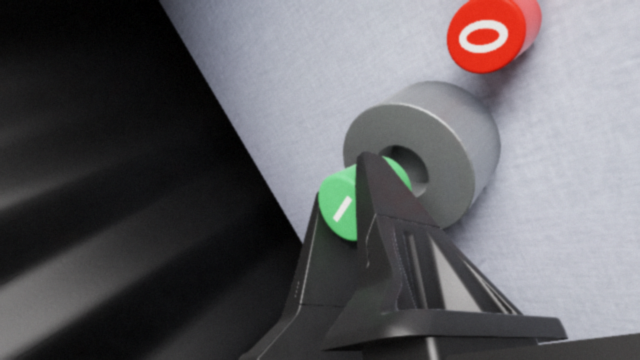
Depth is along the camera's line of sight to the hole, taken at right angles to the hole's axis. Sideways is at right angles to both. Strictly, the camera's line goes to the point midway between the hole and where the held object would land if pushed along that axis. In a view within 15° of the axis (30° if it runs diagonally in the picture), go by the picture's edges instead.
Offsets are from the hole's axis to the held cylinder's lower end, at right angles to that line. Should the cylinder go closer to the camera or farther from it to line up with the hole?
Farther
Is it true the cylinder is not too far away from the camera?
Yes
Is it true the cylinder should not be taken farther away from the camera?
No
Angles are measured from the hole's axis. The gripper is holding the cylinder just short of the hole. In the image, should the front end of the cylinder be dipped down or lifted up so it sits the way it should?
up
